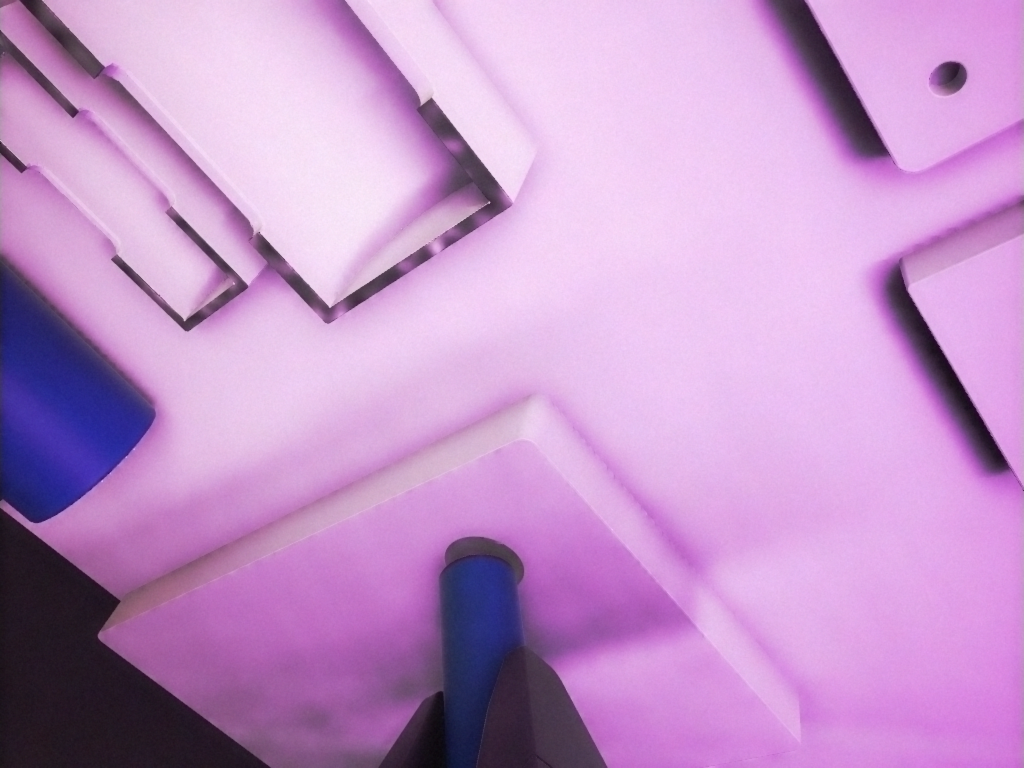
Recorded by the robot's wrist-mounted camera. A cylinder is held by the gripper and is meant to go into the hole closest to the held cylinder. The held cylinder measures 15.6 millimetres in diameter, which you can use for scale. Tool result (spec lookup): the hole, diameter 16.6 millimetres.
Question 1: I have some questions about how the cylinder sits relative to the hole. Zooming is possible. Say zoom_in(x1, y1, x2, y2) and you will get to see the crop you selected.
zoom_in(310, 480, 580, 750)
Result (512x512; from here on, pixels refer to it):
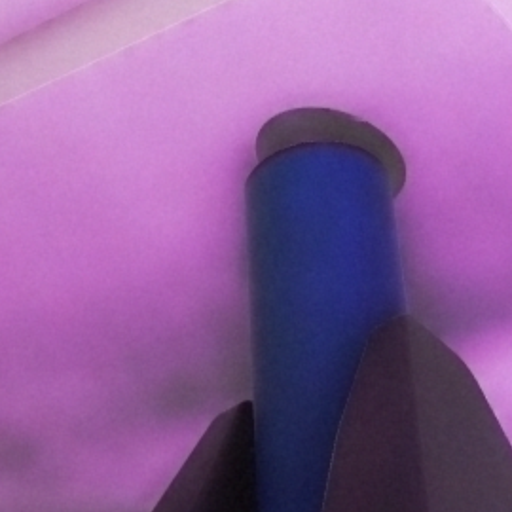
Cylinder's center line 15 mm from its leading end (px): (327,305)
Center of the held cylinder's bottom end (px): (317,186)
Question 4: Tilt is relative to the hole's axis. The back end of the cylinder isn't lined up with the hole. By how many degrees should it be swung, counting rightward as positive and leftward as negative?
-17°
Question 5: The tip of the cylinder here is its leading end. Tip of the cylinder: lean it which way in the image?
Right
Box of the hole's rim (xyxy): [255, 108, 405, 213]
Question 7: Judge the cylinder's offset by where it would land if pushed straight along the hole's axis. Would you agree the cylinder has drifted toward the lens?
Yes
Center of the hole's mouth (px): (329,162)
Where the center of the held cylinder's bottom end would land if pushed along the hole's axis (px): (329,144)
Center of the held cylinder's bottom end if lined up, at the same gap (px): (317,203)
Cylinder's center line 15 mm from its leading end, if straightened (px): (281,303)
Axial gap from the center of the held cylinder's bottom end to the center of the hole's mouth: 5.9 mm
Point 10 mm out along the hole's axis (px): (307,234)
